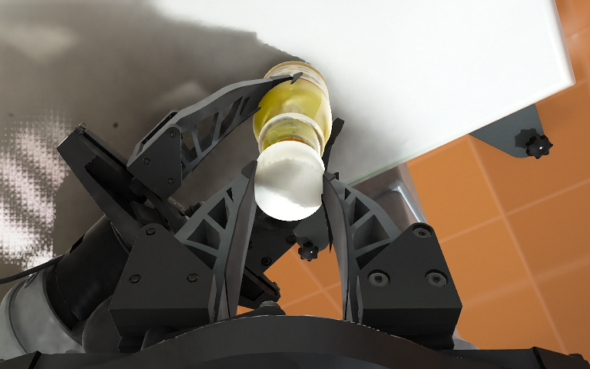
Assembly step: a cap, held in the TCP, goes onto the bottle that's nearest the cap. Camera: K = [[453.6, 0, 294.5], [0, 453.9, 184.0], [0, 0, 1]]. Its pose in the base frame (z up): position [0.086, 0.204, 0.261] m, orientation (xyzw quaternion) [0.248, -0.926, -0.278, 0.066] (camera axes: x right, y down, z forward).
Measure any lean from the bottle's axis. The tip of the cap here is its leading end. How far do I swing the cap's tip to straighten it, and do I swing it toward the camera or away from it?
3°, toward the camera
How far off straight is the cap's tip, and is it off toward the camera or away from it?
3°, away from the camera
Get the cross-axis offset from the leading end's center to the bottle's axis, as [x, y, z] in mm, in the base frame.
[1.8, -2.5, 0.0]
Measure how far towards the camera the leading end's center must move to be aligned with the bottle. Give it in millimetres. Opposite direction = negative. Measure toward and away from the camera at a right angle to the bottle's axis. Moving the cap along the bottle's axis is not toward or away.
3.0
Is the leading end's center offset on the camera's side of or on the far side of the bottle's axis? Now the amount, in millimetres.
3.0 mm to the far side
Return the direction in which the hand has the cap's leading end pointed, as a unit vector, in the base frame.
[-0.01, 0.05, -1.00]
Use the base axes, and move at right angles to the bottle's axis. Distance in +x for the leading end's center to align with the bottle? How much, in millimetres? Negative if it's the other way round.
1.8
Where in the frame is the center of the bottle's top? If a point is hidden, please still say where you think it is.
(289, 158)
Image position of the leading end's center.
(289, 172)
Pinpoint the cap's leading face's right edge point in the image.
(324, 173)
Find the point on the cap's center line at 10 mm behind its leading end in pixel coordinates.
(289, 183)
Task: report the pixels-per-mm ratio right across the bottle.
2.2
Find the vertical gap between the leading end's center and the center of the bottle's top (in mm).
6.9
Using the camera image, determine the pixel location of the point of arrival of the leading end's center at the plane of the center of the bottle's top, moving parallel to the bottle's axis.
(290, 164)
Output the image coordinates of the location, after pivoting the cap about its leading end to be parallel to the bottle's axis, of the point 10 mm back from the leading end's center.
(289, 184)
